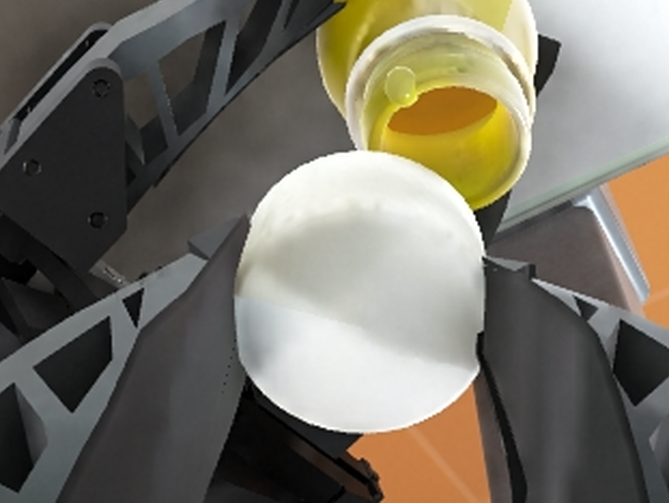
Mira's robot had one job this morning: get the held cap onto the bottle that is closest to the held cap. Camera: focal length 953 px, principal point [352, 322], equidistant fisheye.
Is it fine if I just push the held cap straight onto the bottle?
No. Tilt the held cap's tail end 13 deg to the far side, pivoting on its leading end. Shift the held cap 13.9 mm right and 2.1 mm to the far side. Then guide it straight on.

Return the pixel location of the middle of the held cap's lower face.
[363, 265]

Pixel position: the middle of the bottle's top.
[446, 147]

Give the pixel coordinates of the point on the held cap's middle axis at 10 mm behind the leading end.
[362, 300]

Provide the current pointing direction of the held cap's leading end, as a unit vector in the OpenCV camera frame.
[0.02, -0.48, 0.87]

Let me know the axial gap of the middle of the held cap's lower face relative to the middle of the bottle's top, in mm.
29.6 mm

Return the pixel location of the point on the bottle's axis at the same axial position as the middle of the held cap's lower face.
[471, 263]

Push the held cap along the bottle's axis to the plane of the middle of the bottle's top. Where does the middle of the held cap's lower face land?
[356, 147]
